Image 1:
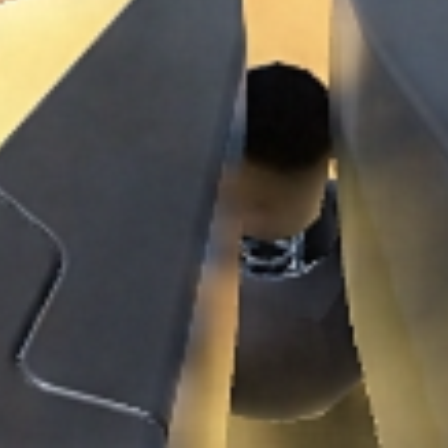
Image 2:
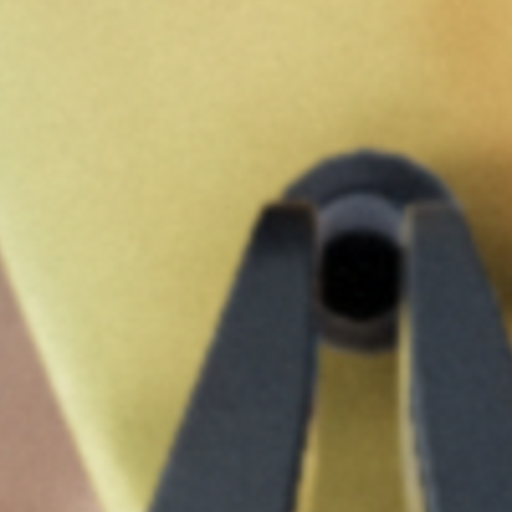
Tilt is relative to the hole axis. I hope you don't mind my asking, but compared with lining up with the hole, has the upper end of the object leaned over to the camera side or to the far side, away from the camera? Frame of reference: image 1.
Camera side
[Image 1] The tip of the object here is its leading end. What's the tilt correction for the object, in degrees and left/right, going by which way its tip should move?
5° right
